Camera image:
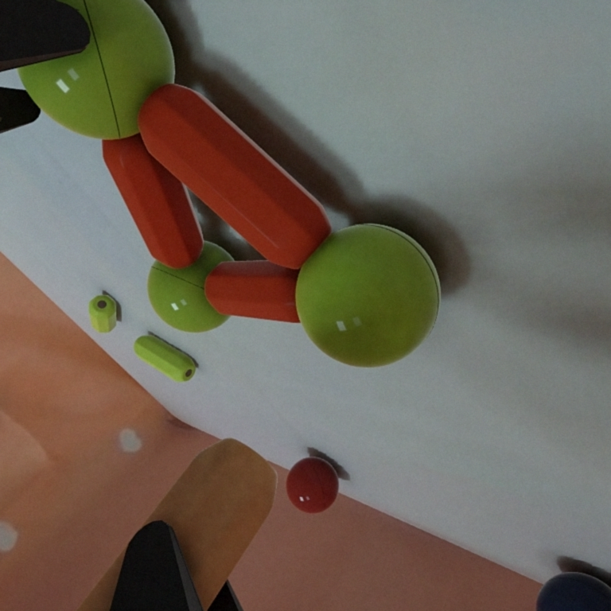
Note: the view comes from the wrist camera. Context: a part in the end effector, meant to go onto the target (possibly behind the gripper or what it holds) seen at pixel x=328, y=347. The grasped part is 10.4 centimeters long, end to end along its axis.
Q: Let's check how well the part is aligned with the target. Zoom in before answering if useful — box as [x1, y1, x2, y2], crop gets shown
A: [90, 270, 400, 580]
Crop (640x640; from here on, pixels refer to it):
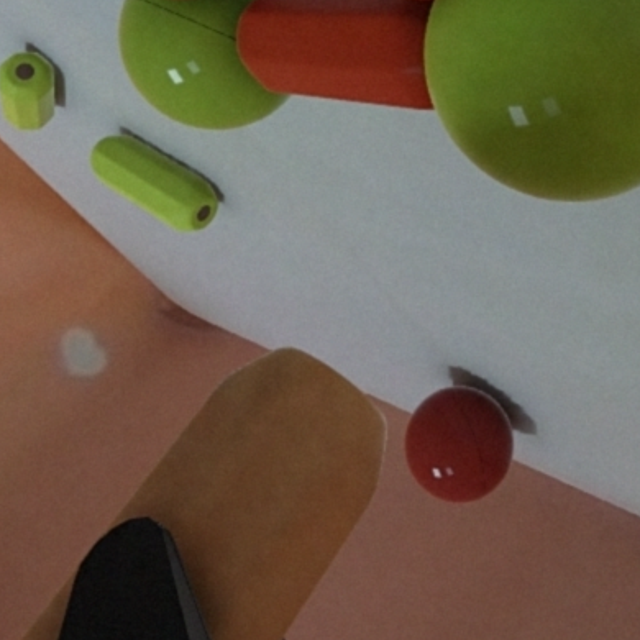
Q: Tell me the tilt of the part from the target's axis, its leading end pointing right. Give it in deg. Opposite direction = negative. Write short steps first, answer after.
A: Leading end at (478, 182)
30 mm back along its center line: (314, 415)
If it were straight, that would be at (307, 412)
The difference has a component of 7.2 px right
At about 10.44 px/mm, that's 7.2 / 10.44 = 0.7 mm
Its back end leans asin(0.7 / 30) = 1° that way, so its leading end points left
=> -1
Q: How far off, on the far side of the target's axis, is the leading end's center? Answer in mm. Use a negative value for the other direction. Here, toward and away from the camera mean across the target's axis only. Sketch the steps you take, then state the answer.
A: Leading end at (478, 182), target at (491, 161)
Gap along the axis ≈ 2.3 mm
Pushed straight on, it lands at (489, 167)
Its miss has a component of 6.1 px farther from the camera
Scale that way ≈ 3.74 px/mm
Offset = 6.1 / 3.74 = 1.6 mm
=> 1.6
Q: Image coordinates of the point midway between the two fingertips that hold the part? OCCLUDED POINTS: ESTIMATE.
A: (178, 565)
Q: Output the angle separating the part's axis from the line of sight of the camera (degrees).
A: 66
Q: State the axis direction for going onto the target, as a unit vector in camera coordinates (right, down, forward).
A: [0.57, -0.69, 0.45]
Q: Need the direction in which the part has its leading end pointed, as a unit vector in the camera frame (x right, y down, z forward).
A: [0.54, -0.69, 0.48]
